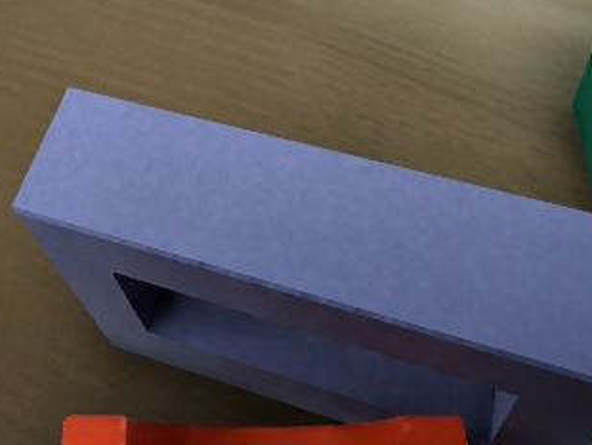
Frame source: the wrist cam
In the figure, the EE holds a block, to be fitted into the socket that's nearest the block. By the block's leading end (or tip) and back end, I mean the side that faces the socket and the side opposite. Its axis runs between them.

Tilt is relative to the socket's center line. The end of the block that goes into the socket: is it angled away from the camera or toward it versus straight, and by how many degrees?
Toward the camera, 4°
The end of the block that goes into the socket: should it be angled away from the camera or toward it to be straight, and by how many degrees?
Away from the camera, 4°
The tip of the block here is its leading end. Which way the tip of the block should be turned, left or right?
It should be turned to the right.
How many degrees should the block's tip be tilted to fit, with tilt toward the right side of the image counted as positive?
17°
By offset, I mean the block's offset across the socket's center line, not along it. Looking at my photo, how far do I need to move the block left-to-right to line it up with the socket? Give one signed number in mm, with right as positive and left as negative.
+4.5 mm
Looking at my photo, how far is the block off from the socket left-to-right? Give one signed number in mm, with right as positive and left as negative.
-4.5 mm
